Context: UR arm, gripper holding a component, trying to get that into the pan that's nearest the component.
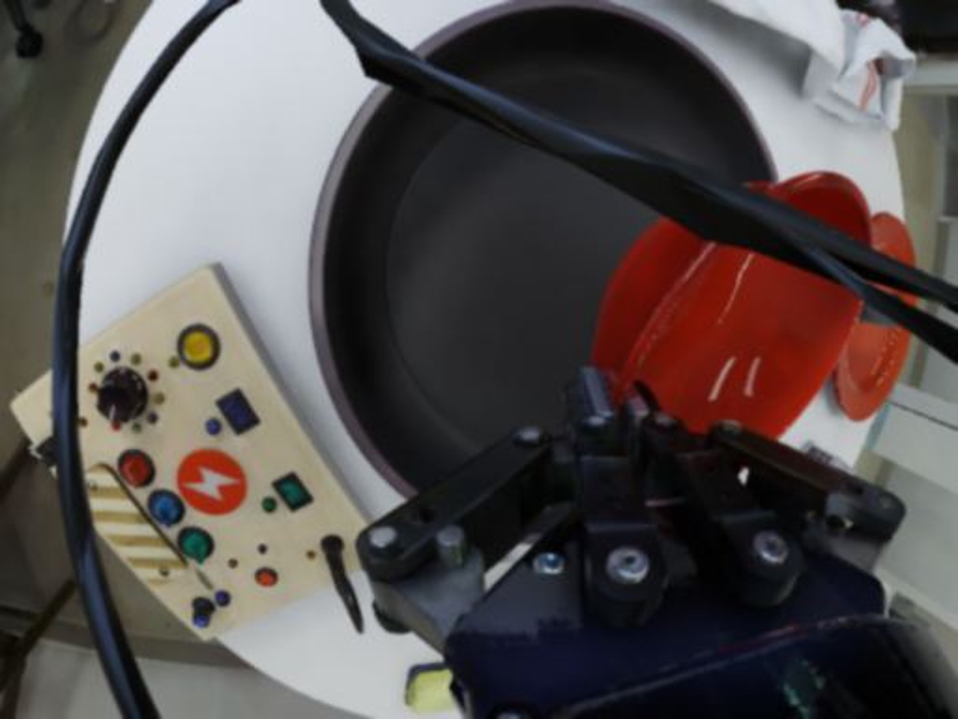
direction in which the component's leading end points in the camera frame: [-0.37, -0.56, 0.74]

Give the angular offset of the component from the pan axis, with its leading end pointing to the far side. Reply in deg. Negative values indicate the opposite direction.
-7

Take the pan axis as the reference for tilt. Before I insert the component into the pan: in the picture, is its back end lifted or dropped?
Dropped
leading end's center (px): [680, 300]
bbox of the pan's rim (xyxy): [326, 7, 785, 534]
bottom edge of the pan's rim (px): [560, 535]
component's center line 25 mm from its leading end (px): [716, 328]
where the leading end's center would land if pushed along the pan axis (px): [631, 288]

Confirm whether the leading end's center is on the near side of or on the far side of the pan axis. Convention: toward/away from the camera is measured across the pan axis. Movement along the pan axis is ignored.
far side

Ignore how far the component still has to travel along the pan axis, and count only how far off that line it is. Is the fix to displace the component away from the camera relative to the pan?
No

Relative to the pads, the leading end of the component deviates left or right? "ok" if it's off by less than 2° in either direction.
left
